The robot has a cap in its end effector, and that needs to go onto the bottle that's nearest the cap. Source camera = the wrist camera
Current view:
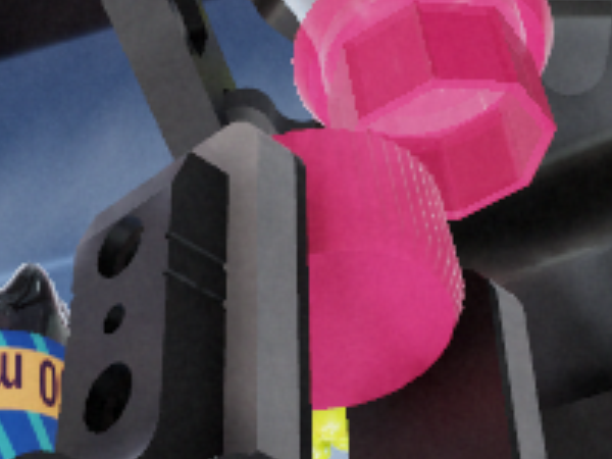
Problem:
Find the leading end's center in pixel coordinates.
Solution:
(309,227)

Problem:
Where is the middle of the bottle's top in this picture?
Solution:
(448,154)

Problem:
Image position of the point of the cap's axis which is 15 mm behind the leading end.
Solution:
(327,329)

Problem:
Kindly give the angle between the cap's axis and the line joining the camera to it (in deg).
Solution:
47 degrees

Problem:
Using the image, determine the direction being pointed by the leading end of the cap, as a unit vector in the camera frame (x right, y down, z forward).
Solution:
[-0.11, -0.76, 0.64]

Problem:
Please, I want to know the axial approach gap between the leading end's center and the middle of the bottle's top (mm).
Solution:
5.6 mm

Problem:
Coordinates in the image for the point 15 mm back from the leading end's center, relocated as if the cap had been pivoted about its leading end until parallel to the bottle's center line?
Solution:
(327,335)

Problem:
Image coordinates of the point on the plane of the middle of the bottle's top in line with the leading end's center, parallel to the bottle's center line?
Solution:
(302,189)

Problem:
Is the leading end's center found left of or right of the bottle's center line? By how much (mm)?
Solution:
Left, 17.2 mm

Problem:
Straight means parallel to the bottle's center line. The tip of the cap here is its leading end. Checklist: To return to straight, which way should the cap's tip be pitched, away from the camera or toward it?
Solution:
The tip should be pitched 4° toward the camera.

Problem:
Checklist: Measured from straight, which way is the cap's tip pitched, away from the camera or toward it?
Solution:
The tip is pitched 4° away from the camera.
